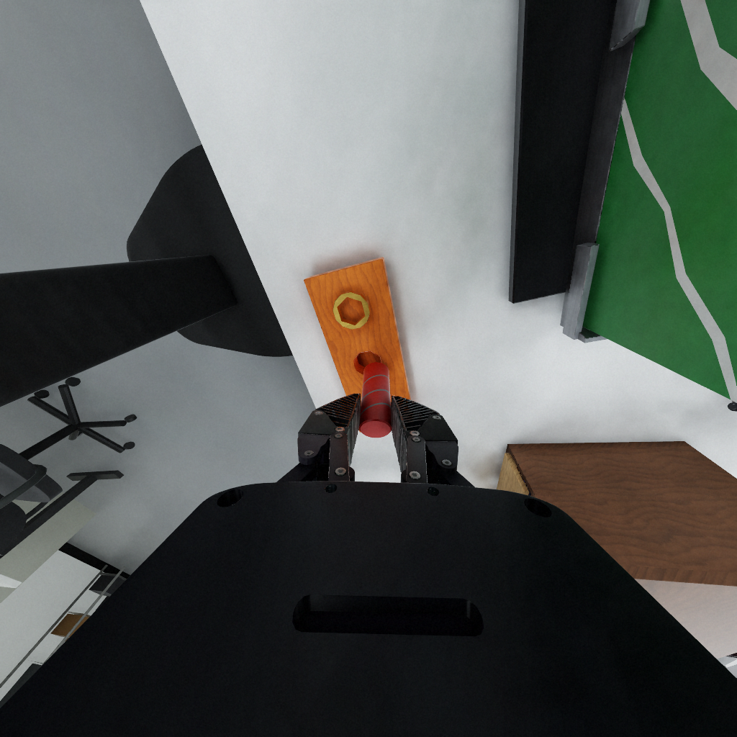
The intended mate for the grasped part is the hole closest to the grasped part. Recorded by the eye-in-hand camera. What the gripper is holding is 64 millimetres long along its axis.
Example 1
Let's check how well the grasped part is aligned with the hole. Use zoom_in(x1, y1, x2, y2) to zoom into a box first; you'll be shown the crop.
zoom_in(310, 320, 420, 430)
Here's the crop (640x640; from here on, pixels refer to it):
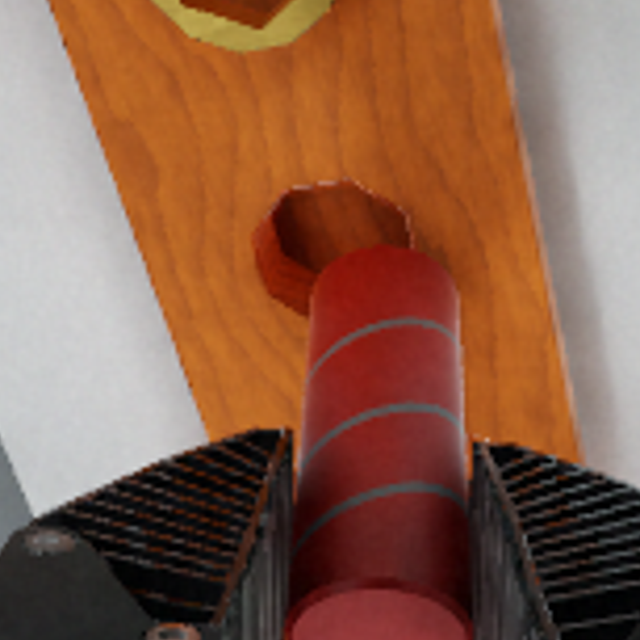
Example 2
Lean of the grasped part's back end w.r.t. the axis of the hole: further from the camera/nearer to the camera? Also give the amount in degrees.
further, 10 deg
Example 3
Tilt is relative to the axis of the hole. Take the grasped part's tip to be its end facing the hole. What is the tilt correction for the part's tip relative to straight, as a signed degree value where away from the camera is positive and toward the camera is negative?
+10°
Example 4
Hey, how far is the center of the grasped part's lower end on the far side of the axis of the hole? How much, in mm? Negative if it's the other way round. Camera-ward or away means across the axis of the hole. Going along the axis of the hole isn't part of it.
3.3
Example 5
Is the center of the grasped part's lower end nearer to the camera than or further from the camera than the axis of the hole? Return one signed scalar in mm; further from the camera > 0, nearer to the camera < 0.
3.3
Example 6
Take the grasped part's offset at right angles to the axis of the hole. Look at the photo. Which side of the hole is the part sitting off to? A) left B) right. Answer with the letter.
B
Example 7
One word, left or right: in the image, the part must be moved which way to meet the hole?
left
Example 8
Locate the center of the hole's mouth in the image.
x=335, y=256
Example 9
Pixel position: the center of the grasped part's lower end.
x=384, y=298
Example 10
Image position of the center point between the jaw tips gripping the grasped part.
x=380, y=524
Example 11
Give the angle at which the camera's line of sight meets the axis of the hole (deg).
31 deg
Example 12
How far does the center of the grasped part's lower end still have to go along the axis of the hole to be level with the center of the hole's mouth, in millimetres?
4.6 mm
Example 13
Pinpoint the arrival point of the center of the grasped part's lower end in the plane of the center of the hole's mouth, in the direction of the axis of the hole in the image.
x=387, y=283
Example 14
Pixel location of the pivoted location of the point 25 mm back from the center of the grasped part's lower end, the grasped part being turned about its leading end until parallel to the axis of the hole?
x=371, y=387
